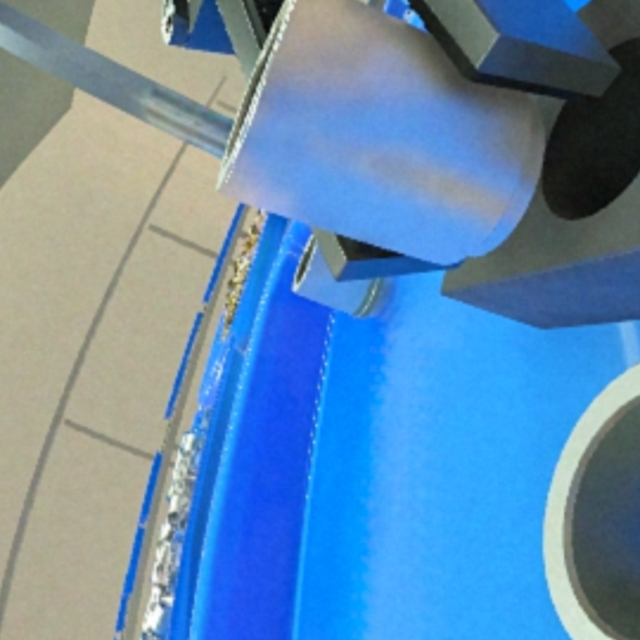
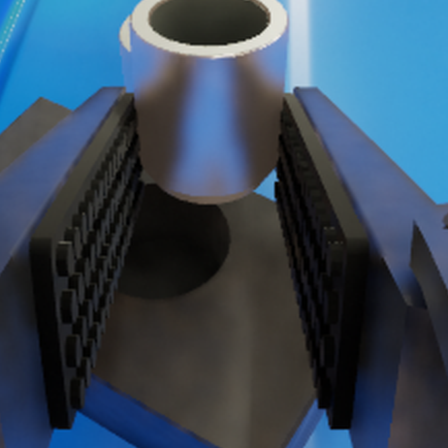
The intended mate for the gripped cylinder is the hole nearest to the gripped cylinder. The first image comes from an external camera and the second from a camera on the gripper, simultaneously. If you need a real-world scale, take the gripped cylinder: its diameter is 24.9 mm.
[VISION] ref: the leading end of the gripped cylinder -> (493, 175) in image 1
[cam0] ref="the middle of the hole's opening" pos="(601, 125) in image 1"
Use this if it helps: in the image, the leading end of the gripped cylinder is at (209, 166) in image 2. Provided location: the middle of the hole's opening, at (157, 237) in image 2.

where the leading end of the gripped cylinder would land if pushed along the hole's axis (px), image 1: (567, 209)
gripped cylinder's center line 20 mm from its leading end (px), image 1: (345, 118)
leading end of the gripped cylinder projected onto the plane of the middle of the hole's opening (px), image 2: (209, 207)

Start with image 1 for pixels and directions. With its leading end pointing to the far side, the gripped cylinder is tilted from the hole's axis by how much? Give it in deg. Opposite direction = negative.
6
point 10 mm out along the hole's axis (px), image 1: (541, 92)
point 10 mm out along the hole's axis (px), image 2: (153, 203)
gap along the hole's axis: 11.7 mm

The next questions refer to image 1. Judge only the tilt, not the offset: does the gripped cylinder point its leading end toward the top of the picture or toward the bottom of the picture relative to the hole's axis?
up

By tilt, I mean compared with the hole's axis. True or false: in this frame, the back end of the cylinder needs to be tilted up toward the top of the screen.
True

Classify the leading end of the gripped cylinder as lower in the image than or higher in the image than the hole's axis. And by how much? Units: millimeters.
12.1 mm lower

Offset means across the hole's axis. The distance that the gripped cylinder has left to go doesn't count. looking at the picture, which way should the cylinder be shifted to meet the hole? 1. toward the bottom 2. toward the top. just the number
2
